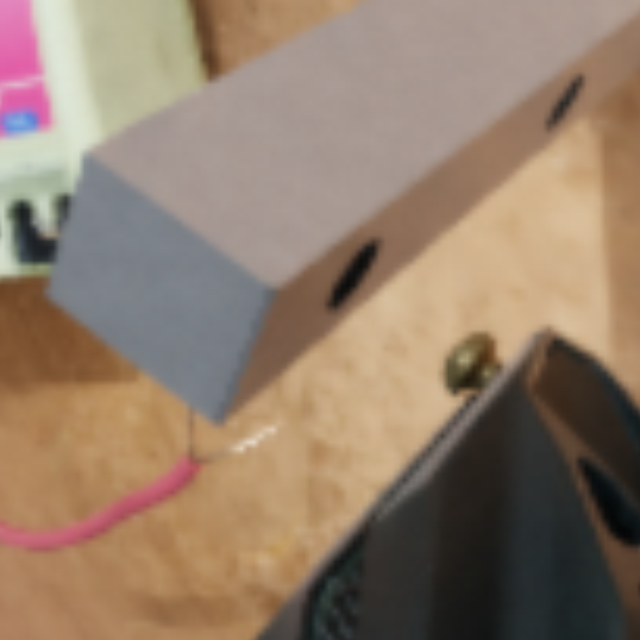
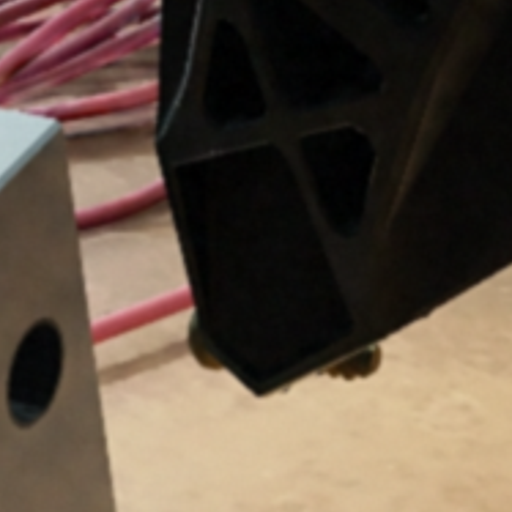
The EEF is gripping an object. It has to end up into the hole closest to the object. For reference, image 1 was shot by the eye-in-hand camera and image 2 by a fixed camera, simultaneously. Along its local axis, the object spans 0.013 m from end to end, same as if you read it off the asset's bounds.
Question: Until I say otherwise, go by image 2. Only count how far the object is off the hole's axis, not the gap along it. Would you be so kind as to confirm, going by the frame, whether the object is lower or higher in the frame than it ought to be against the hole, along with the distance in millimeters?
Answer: Higher, 5.9 mm
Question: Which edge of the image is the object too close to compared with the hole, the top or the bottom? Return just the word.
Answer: top
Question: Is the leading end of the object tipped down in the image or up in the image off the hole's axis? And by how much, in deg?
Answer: 2 deg down
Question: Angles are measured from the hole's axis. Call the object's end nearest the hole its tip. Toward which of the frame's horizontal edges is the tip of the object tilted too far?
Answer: Toward the bottom edge
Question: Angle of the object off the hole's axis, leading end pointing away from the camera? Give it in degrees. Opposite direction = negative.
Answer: 2
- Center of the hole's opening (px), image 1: [353, 275]
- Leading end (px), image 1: [453, 351]
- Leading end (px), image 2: [196, 326]
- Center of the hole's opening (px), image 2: [35, 373]
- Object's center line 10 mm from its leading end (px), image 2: [329, 351]
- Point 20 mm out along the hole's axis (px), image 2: [289, 437]
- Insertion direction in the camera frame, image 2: [-0.83, -0.20, 0.52]
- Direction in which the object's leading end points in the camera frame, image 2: [-0.82, -0.17, 0.55]
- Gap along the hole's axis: 11.7 mm
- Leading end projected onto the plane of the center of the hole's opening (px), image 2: [51, 292]
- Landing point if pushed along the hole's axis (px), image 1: [337, 269]
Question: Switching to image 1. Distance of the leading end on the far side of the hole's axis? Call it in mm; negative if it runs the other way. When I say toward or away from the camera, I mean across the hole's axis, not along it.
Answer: -5.9
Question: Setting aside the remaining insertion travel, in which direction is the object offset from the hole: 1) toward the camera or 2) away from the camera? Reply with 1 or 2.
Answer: 1
